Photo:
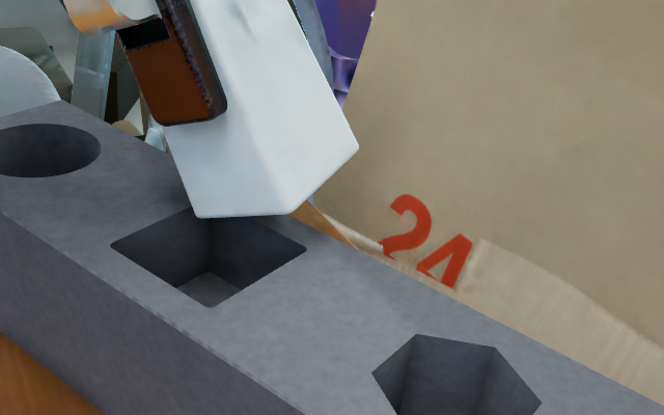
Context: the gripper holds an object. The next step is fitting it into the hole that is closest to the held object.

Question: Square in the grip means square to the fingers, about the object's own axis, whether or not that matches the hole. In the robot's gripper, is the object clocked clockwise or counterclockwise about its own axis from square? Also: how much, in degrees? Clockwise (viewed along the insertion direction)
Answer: 0°
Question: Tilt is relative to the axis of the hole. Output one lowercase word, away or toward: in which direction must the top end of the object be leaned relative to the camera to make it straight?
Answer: toward
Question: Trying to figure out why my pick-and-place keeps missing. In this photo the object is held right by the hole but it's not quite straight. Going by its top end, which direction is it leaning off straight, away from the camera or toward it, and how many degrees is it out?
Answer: Away from the camera, 8°
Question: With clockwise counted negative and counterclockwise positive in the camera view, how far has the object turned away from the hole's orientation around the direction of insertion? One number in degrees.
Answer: +5°
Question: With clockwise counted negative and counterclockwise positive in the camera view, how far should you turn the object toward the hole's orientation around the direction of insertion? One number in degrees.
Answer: -5°
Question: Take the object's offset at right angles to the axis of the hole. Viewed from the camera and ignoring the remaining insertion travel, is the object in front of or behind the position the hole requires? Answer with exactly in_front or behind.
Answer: behind
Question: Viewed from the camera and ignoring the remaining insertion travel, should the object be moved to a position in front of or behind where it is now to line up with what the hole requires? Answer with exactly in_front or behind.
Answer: in_front
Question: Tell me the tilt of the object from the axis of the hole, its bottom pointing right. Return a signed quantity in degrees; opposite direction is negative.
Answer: 26
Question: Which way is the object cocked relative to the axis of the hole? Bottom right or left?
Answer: right
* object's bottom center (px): x=279, y=184
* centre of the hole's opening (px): x=210, y=247
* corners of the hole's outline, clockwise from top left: x=107, y=245, x=211, y=197, x=309, y=249, x=209, y=309
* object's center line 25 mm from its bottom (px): x=243, y=101
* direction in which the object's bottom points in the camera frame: [0.35, 0.85, 0.38]
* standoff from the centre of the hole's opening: 12 mm
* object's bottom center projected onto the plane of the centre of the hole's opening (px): x=276, y=221
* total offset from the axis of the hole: 23 mm
